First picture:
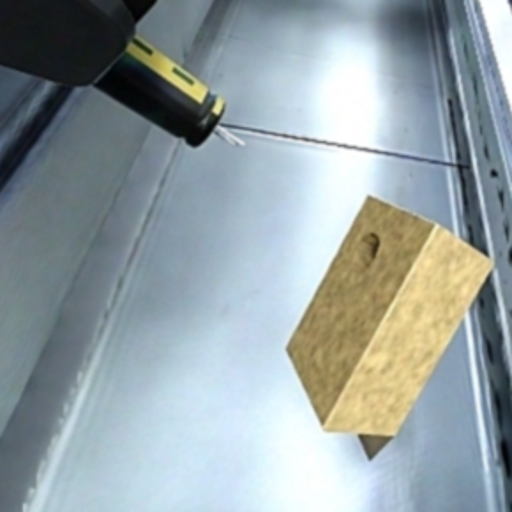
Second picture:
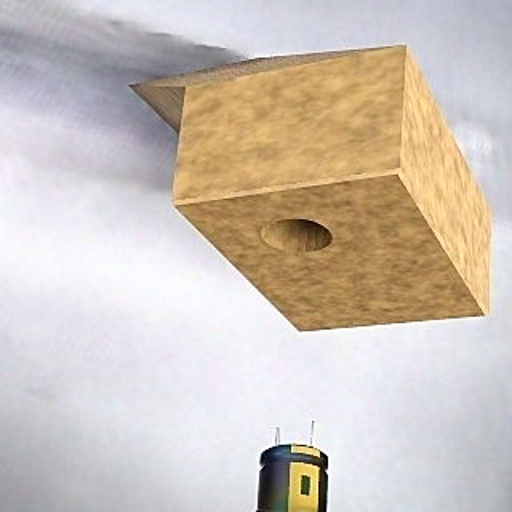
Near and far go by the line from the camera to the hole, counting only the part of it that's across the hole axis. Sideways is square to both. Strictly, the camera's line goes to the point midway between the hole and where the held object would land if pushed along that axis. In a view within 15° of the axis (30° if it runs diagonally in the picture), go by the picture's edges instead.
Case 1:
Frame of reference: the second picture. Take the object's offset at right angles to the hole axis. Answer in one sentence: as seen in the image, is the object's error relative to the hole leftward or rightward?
Its error is rightward.

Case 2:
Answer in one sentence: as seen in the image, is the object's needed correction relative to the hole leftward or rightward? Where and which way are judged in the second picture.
Its needed correction is leftward.

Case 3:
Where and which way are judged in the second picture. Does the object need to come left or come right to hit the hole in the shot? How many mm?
Left, 2 mm

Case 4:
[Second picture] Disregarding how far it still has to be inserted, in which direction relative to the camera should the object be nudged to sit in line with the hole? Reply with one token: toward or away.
away

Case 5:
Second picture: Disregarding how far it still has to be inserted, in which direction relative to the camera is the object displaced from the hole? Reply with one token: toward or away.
toward

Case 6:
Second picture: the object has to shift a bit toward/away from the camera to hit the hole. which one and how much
away, 8 mm

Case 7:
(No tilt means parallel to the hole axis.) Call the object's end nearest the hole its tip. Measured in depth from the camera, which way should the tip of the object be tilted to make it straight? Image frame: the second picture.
Toward the camera
